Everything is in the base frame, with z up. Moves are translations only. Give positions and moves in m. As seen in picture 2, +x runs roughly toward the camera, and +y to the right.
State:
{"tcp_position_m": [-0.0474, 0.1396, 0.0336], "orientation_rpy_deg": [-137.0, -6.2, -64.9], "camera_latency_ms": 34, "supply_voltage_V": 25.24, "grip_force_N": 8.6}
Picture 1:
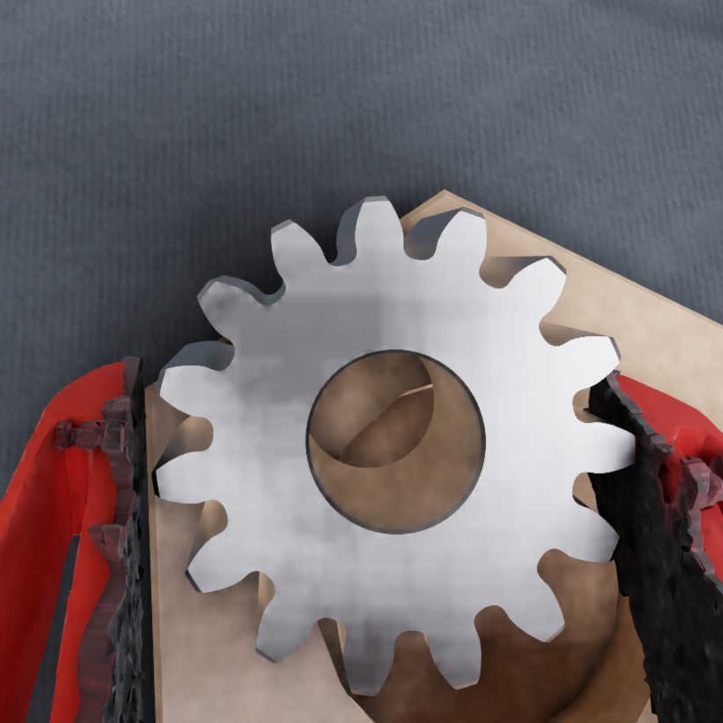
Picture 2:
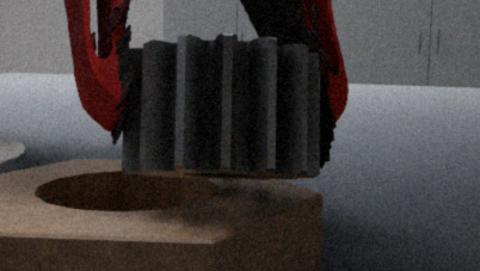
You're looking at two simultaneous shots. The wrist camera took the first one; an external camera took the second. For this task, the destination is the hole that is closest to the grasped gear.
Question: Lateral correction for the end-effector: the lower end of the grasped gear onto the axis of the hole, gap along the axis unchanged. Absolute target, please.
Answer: [-0.0569, 0.1178, 0.0336]

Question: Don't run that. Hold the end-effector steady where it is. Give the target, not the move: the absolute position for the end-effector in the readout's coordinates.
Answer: [-0.0474, 0.1396, 0.0336]

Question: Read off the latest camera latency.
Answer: 34 ms
